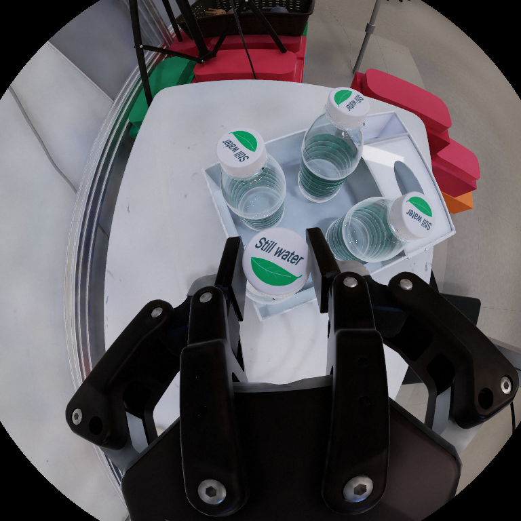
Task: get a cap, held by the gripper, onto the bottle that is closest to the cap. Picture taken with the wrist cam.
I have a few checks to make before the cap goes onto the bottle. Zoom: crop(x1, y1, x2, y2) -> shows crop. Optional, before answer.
crop(210, 230, 360, 380)
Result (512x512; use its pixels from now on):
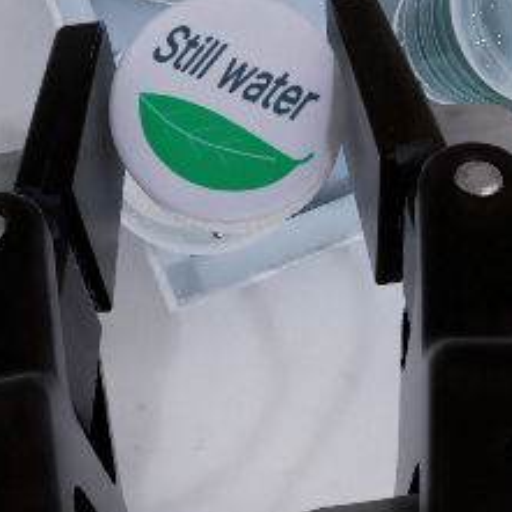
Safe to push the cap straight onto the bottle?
No. Swing the cap's tail end 2 degrees right and 12 degrees down in the image, pivoting on its leading end. Move the cap 8.4 mm left and 4.7 mm down in the image. Then push it straight on.
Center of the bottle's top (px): x=181, y=151
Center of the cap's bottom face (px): x=232, y=124
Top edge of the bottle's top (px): x=181, y=74
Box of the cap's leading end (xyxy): [124, 21, 340, 233]
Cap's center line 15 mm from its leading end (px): x=226, y=101
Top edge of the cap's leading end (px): x=232, y=21
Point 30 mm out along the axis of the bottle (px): x=162, y=165
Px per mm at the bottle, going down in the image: 6.0
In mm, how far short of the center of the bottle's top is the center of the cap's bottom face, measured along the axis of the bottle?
Can't tell exactly when looking along the axis: roughly 5 to 18 mm. A look from the side would settle it.
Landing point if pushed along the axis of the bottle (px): x=232, y=123
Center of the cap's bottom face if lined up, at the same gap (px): x=176, y=155
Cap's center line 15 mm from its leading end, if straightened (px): x=231, y=126
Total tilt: 13 degrees
